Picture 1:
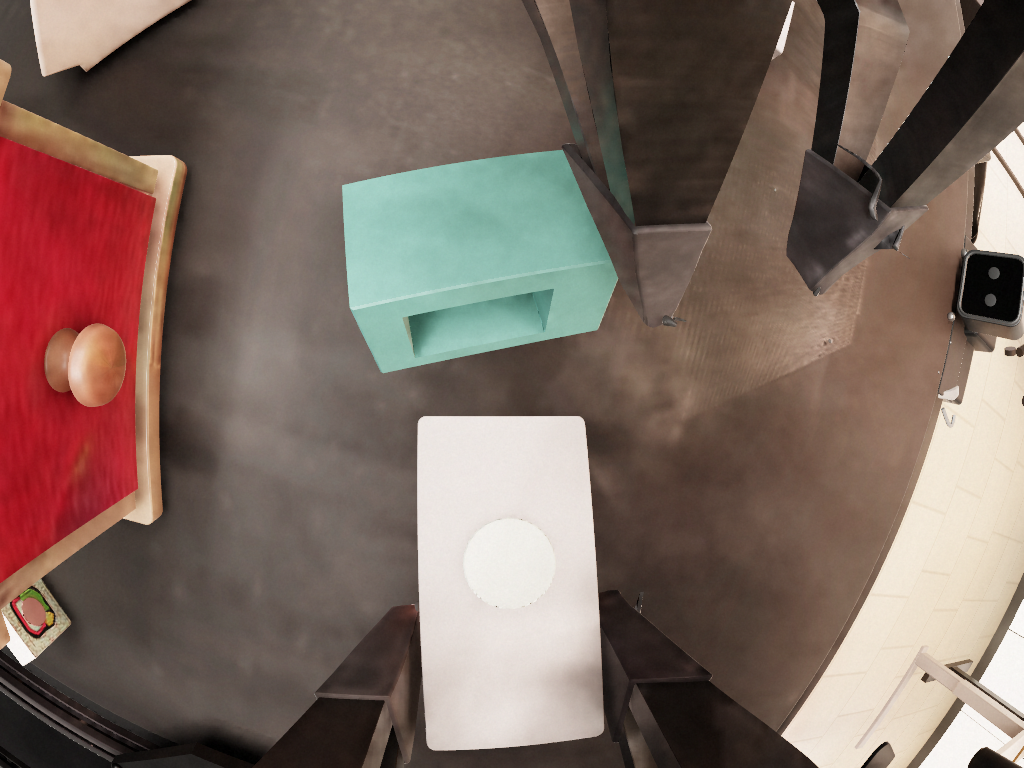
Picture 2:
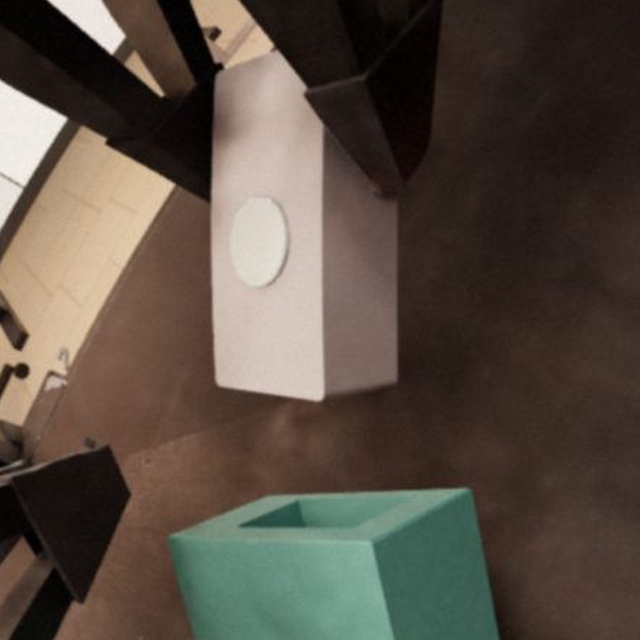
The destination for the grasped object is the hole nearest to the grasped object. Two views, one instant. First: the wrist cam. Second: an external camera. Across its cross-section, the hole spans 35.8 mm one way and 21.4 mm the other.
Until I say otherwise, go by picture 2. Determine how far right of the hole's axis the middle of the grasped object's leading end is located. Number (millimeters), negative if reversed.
1
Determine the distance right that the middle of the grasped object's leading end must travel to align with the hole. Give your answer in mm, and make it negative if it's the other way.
-1
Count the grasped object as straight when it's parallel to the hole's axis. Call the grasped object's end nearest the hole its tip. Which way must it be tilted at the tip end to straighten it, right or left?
right
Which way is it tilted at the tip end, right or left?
left
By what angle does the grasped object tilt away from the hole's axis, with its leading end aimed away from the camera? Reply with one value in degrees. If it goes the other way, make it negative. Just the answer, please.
6.9
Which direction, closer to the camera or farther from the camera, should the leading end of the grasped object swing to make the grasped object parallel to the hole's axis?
closer
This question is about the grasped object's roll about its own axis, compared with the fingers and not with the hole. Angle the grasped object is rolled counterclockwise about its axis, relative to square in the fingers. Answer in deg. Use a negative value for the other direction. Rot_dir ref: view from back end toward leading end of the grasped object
-6.5
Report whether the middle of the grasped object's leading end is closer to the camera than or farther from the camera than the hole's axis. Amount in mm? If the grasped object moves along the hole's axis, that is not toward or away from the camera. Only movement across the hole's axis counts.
closer, 1 mm
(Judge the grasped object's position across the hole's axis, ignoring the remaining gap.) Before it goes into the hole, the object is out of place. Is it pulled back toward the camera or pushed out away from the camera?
Pulled back
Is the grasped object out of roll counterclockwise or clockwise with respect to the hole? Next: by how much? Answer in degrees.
clockwise, 5.4°
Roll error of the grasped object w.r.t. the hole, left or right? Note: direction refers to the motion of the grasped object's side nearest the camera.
left
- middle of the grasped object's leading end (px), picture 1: (497,429)
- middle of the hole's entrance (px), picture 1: (479,325)
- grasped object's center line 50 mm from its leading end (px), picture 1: (507,654)
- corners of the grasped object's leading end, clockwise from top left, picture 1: (418,415), (584,415), (561,440), (421,441)
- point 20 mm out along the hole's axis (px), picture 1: (498,398)
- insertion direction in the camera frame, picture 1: [-0.24, -0.90, 0.36]
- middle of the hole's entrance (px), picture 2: (322,512)
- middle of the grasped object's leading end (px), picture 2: (303,386)
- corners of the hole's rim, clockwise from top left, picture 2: (234,527), (298,499), (417,496), (353,527)
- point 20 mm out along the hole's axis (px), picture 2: (303,421)
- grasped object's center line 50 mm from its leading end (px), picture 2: (301,145)
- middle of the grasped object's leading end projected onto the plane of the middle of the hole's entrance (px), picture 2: (329,511)
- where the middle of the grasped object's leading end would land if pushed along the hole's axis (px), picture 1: (472,326)
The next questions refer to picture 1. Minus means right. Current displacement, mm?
2 mm
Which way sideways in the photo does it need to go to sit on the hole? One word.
right
